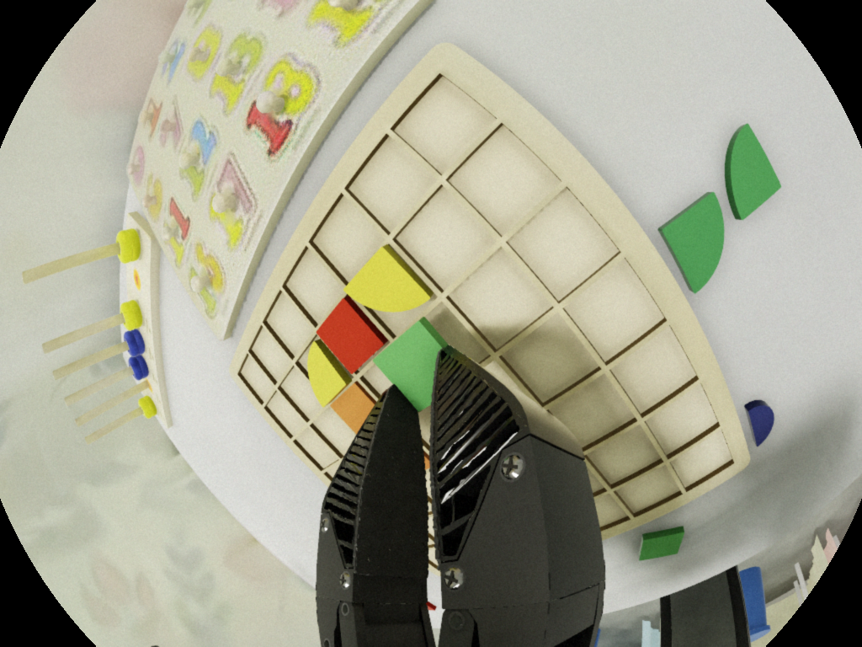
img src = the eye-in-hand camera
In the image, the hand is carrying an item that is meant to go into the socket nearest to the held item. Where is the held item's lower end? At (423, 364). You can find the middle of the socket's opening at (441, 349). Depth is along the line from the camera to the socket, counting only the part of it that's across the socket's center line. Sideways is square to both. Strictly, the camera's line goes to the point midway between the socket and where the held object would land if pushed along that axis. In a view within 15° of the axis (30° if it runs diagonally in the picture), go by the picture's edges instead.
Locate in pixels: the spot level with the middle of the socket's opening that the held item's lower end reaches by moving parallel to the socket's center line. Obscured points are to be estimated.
(434, 350)
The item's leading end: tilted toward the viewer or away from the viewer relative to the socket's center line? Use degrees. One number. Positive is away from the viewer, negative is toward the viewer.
1
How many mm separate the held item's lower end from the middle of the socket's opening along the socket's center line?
12.3 mm
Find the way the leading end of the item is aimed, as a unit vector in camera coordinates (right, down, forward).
[0.34, -0.33, 0.88]
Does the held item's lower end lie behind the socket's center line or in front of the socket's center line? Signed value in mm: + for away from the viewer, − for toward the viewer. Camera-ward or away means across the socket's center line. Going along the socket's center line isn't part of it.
2.4
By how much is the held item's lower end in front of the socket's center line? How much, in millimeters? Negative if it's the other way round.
-2.4
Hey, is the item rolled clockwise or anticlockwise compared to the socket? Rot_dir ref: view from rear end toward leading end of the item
clockwise
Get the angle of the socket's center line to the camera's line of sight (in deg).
31
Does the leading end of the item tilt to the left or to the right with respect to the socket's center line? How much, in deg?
0 deg
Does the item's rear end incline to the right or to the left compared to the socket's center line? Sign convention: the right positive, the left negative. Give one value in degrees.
0
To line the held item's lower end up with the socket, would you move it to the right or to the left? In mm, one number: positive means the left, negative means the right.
-1.8
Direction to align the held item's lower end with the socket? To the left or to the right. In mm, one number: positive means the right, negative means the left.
1.8
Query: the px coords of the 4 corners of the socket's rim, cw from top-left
(396, 342), (441, 300), (491, 356), (441, 392)
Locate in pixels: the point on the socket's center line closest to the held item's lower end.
(430, 363)
